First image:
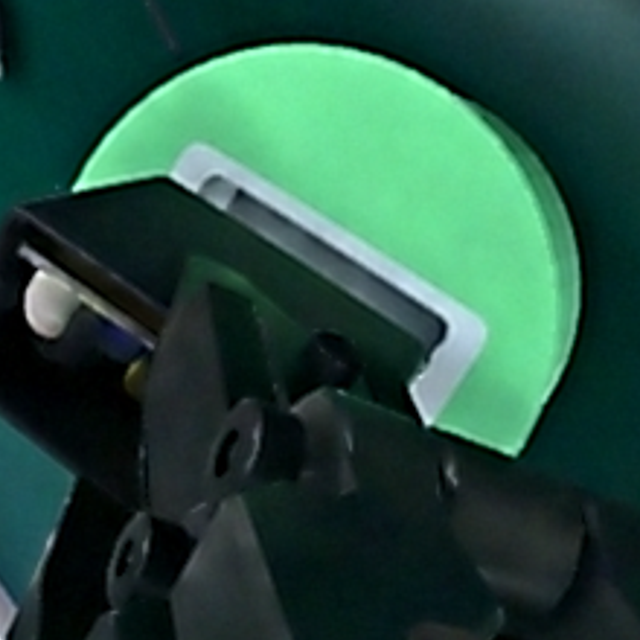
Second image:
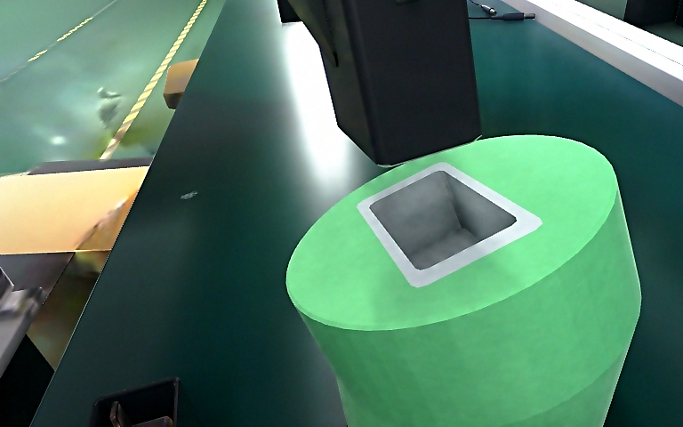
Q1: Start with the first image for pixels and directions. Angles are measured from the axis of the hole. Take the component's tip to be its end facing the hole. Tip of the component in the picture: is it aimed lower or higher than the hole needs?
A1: higher
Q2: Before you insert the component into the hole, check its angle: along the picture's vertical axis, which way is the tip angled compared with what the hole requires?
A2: Up
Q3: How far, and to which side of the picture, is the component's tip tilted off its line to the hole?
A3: 7.0° to the right
